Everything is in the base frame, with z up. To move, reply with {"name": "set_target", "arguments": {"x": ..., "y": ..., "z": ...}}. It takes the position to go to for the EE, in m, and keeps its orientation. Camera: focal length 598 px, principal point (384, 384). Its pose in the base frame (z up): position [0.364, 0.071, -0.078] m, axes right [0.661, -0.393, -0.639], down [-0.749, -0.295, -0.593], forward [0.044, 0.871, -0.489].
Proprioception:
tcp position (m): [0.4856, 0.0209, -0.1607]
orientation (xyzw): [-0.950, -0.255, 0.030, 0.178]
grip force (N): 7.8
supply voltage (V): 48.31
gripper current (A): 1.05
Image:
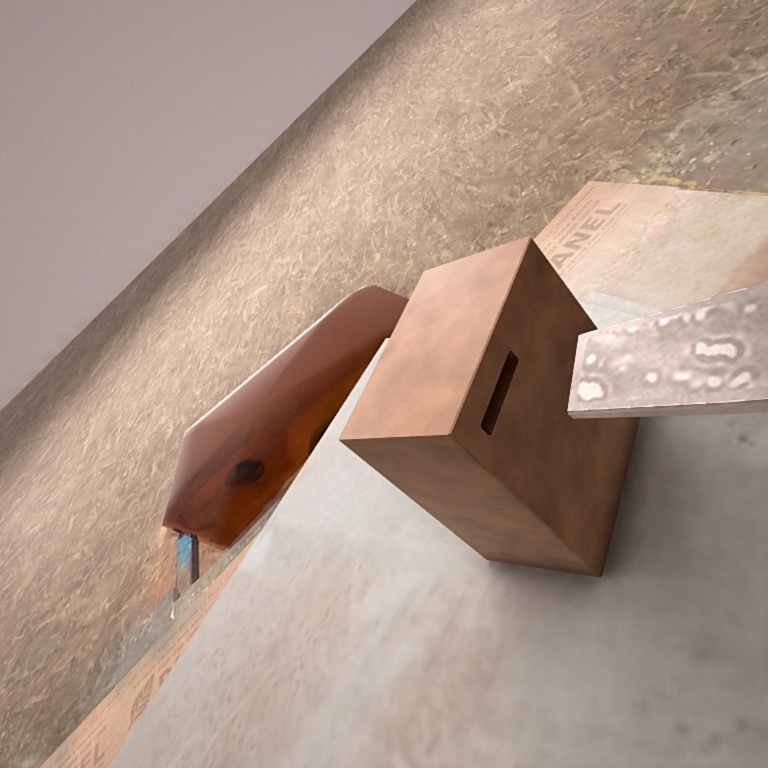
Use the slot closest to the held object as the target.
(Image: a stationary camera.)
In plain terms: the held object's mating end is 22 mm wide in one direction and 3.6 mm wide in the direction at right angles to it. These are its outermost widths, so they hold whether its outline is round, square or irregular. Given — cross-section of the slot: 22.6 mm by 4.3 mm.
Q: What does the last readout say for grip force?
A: 7.8 N

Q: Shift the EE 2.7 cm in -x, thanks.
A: {"name": "set_target", "arguments": {"x": 0.4586, "y": 0.0209, "z": -0.1607}}

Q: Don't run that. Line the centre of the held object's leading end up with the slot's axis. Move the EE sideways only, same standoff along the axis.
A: {"name": "set_target", "arguments": {"x": 0.4835, "y": 0.0197, "z": -0.1605}}
